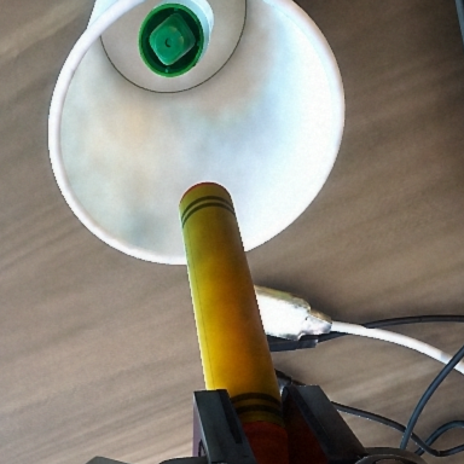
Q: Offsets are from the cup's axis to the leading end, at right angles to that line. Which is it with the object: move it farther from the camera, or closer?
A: Move it closer to the camera, 11.7 mm.

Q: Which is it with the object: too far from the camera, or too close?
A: Too far from the camera, 11.7 mm.

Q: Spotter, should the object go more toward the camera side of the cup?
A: Yes
